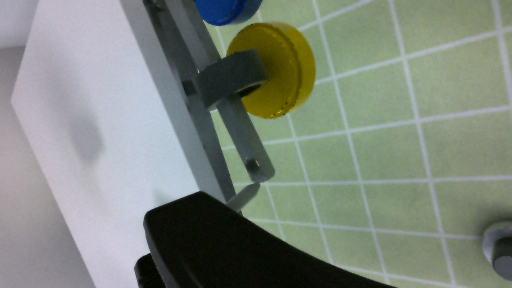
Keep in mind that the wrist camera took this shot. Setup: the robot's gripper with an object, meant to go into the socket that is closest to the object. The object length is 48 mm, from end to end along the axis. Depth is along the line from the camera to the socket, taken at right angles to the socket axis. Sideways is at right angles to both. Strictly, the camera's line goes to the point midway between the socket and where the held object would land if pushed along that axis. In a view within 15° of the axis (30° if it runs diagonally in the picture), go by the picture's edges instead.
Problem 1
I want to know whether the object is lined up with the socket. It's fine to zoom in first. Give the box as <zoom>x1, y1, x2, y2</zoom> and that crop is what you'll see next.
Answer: <zoom>190, 130, 290, 230</zoom>
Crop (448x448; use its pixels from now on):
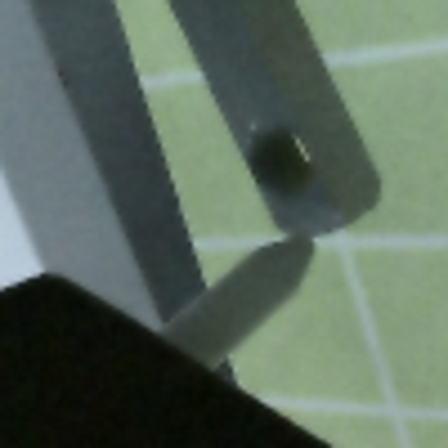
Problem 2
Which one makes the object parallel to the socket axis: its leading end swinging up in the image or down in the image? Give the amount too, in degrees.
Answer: Down, 6°
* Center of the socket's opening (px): (278, 162)
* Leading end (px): (307, 243)
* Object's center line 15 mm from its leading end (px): (210, 329)
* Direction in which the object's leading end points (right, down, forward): [0.54, -0.38, 0.75]
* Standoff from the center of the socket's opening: 2.8 mm
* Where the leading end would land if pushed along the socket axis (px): (326, 231)
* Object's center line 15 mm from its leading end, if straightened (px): (195, 316)
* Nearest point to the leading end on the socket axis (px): (258, 174)
